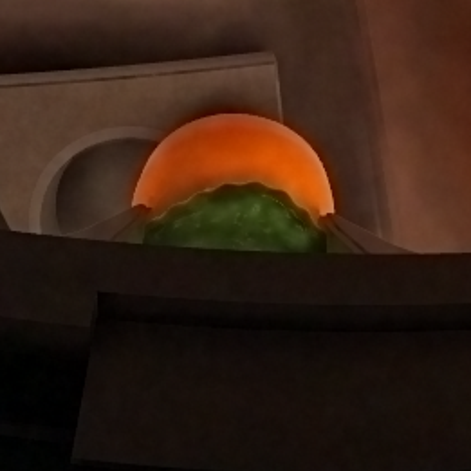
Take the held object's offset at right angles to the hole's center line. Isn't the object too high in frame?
Yes
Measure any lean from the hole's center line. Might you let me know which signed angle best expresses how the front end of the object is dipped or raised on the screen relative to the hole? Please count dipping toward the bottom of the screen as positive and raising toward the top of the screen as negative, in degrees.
-6°
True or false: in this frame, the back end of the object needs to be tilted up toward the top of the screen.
True
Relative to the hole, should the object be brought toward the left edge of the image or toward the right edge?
It should be brought toward the left edge.
